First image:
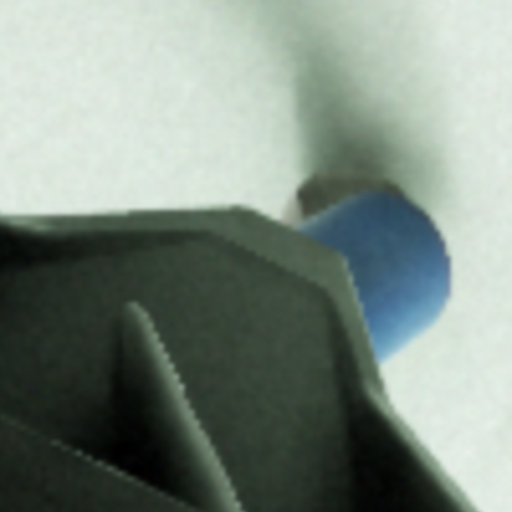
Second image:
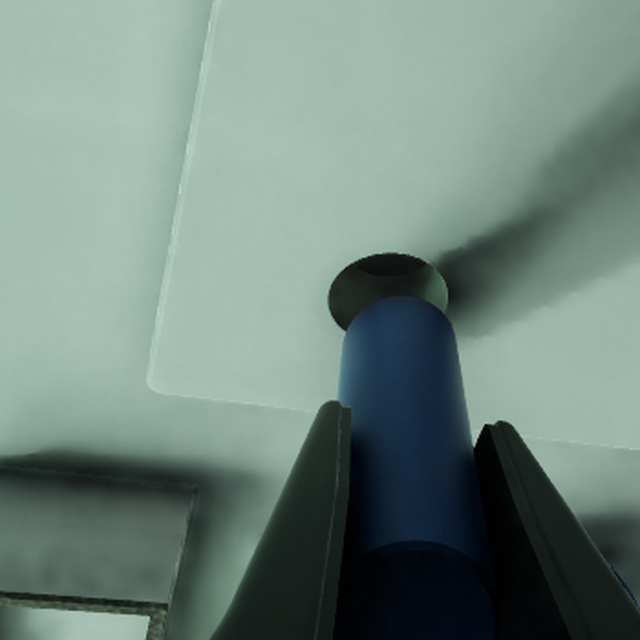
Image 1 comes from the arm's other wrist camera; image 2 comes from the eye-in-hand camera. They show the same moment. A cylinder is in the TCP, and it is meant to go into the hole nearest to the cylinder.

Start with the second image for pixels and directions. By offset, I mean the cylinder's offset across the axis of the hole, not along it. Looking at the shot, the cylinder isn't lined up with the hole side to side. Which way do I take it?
Left

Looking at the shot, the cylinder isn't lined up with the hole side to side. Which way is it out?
Right

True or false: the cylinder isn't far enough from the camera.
False

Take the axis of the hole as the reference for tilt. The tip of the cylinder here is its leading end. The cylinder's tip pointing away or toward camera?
away

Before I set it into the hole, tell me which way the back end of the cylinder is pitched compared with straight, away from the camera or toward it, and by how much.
Toward the camera by 20°
